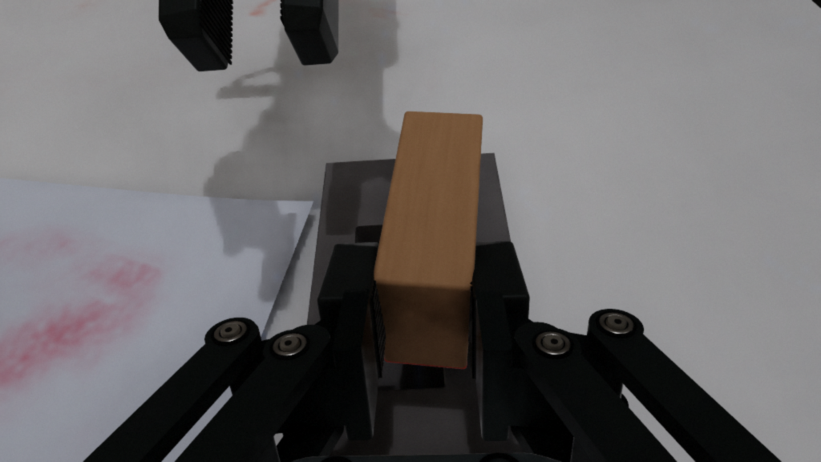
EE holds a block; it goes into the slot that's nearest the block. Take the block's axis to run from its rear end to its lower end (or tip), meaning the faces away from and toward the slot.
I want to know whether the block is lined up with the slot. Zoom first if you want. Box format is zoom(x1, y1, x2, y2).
zoom(250, 52, 660, 462)
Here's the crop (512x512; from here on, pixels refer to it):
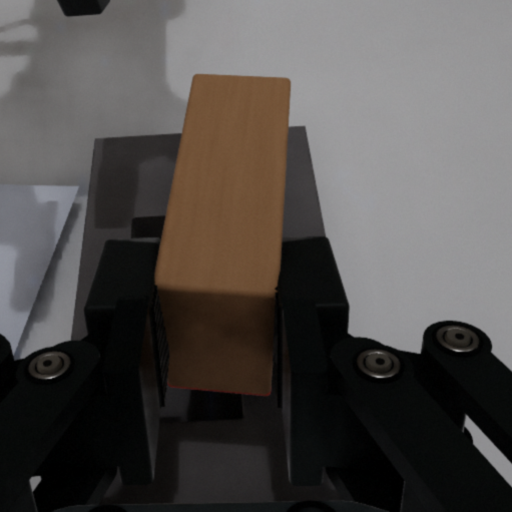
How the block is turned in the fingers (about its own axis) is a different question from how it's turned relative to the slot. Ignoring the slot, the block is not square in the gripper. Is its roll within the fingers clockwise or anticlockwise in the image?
Clockwise
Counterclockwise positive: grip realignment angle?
+6°
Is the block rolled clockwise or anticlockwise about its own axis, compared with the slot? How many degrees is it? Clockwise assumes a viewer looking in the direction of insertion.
8° clockwise
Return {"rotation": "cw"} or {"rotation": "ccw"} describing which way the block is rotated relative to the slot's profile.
{"rotation": "cw"}
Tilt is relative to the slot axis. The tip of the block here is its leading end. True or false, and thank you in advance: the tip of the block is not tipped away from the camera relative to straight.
False
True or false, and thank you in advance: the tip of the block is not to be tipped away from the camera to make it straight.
True
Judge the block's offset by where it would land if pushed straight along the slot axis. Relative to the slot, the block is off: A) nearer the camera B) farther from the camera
A
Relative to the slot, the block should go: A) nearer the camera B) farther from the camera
B
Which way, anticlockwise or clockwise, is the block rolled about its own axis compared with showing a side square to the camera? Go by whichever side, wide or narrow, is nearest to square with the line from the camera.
clockwise
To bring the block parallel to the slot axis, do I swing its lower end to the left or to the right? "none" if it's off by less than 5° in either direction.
none
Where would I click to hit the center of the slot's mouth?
(181, 306)
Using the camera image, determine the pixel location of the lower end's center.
(230, 280)
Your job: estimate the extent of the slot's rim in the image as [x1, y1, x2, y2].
[119, 211, 244, 425]
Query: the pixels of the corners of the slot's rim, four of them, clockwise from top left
(132, 217), (230, 211), (244, 419), (119, 425)
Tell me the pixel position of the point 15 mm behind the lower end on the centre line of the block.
(230, 228)
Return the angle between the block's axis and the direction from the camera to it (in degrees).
35
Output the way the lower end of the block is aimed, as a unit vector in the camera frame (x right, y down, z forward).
[0.04, 0.64, 0.77]
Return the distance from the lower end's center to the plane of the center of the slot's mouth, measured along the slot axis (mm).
13.3
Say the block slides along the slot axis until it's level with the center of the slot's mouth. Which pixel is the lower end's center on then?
(232, 321)
